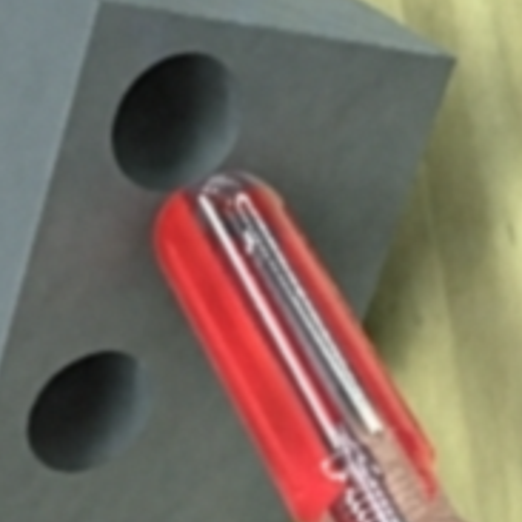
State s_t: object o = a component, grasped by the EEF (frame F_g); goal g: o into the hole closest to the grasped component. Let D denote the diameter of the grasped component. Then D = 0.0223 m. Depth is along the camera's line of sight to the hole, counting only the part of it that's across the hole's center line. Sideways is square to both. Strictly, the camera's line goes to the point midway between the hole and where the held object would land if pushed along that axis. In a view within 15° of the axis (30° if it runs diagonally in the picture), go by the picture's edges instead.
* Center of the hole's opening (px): (178, 123)
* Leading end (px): (208, 209)
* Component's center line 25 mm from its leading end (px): (266, 312)
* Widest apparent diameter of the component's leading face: 113 px
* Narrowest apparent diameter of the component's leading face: 76 px
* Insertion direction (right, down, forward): [-0.58, -0.48, 0.66]
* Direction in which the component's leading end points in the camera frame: [-0.43, -0.69, 0.59]
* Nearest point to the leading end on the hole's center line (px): (184, 128)
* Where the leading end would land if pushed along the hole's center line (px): (202, 204)
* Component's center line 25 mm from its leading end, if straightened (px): (290, 278)

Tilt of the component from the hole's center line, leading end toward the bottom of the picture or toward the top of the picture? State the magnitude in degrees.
15° up

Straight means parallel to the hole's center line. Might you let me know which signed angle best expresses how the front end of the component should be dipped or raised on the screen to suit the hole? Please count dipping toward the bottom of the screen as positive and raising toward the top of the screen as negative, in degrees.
+15°

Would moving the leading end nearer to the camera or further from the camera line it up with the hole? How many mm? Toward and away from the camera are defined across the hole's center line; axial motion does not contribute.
14.5 mm nearer

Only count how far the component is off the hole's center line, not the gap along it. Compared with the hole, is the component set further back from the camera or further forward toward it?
Further back

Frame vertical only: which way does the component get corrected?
Toward the top
